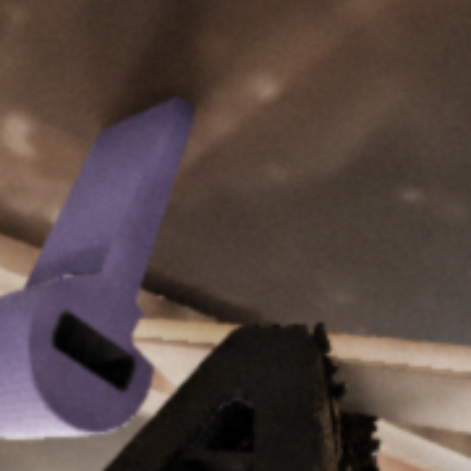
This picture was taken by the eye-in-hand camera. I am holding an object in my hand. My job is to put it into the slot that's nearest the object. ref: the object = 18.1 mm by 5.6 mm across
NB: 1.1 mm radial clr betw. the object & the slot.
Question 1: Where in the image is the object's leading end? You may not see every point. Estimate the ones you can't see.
(161, 354)

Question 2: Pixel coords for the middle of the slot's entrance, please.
(95, 352)

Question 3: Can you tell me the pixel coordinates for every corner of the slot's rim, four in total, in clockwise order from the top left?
(65, 310), (135, 359), (123, 392), (51, 344)

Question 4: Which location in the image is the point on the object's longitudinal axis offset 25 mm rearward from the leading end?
(277, 367)

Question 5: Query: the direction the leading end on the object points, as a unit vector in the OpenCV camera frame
[-0.76, -0.13, 0.64]

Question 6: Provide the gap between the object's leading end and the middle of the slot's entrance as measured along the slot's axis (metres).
0.0216

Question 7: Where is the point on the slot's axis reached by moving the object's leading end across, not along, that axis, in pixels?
(167, 339)

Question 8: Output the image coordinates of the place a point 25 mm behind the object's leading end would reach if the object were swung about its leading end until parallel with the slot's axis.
(266, 338)

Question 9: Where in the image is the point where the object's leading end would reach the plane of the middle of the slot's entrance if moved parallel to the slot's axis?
(89, 366)

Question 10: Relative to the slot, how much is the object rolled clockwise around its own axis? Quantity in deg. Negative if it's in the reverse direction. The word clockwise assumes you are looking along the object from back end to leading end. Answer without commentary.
3.0

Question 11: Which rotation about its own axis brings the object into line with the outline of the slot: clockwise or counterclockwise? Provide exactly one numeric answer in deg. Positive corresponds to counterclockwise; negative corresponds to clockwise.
3.0

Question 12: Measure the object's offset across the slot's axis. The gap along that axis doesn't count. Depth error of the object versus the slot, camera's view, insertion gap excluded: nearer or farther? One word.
nearer

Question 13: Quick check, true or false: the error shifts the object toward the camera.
True

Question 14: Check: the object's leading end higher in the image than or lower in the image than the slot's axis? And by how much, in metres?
0.0026 m lower

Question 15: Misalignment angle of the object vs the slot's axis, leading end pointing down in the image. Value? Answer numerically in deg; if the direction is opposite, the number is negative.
-11.9

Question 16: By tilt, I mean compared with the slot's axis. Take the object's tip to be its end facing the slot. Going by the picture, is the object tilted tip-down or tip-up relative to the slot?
tip-up

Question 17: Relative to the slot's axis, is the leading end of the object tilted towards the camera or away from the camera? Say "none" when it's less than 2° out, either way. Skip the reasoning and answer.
Towards

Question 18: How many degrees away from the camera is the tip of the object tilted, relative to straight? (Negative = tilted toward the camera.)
-5.8°
